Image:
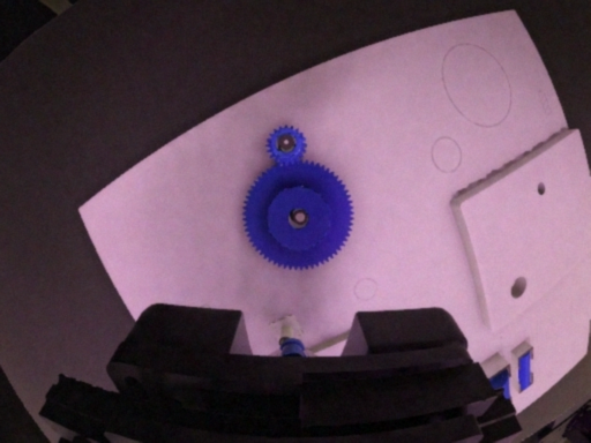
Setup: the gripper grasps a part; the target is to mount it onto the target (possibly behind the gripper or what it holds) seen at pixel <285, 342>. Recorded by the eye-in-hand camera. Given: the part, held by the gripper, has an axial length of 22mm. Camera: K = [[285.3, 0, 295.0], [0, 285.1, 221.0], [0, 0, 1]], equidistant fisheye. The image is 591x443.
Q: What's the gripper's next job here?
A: Shift the part 4.0 mm left and 1.6 mm to the near side. Then push it straight on.
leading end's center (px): [292, 347]
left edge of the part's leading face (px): [279, 347]
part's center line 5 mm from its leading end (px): [292, 352]
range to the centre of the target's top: 17.6 cm
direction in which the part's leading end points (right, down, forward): [-0.01, -0.13, 0.99]
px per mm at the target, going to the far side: 1.4
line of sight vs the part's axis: 33°
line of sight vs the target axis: 33°
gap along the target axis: 3.0 mm
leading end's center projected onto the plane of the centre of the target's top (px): [292, 345]
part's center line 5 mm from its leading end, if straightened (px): [292, 352]
